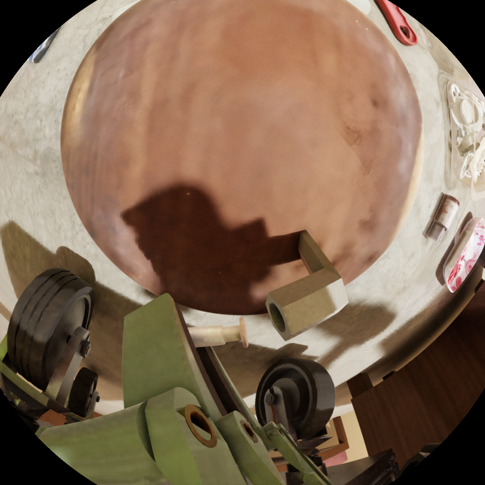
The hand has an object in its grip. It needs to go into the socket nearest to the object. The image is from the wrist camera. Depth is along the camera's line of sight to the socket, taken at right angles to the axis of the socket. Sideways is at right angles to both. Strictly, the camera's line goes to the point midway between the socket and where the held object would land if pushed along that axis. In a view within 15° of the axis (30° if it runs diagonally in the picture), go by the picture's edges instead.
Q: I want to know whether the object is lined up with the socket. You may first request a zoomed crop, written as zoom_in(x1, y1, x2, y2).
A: zoom_in(150, 260, 300, 410)
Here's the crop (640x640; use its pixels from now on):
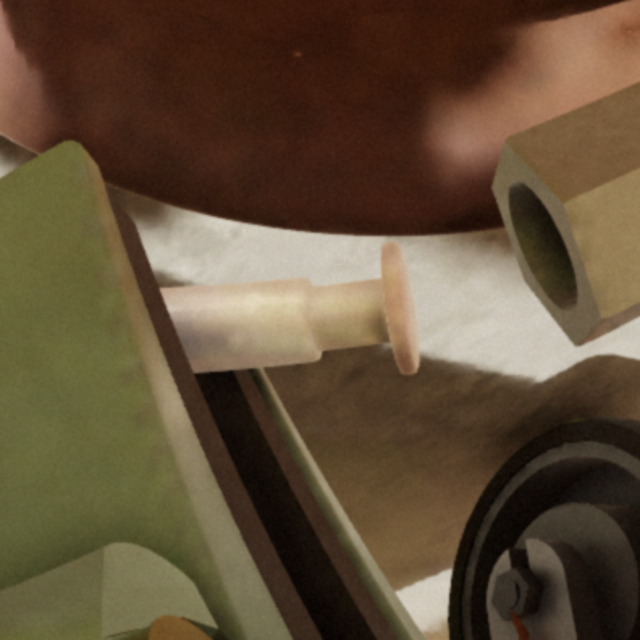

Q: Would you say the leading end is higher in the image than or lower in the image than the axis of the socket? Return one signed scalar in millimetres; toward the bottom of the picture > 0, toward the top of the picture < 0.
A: 1

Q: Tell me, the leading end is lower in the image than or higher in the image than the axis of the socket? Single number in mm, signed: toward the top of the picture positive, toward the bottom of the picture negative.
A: -1

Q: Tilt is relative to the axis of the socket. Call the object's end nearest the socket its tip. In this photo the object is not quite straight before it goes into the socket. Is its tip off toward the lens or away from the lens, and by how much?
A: Toward the lens, 11.8°

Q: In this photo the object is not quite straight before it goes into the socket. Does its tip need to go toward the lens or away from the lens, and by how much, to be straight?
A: Away from the lens, 11.8°

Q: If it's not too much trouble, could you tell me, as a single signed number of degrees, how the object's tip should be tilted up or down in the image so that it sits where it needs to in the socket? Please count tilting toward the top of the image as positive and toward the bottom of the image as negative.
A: +13.4°

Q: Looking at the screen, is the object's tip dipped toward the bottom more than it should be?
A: Yes

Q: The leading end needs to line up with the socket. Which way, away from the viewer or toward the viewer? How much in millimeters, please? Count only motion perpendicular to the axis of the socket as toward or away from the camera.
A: 2 mm away
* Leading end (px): (413, 306)
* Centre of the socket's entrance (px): (541, 247)
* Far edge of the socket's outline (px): (523, 255)
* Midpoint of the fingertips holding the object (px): (91, 325)
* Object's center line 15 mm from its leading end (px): (264, 324)
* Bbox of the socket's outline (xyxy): [508, 181, 577, 311]
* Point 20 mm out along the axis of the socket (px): (362, 319)
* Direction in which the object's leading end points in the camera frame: [0.99, -0.17, -0.02]
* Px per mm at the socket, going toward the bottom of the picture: 9.3
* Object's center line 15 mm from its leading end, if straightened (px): (268, 358)
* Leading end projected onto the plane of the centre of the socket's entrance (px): (549, 249)
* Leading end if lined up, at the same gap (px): (408, 302)
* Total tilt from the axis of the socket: 17.8 degrees
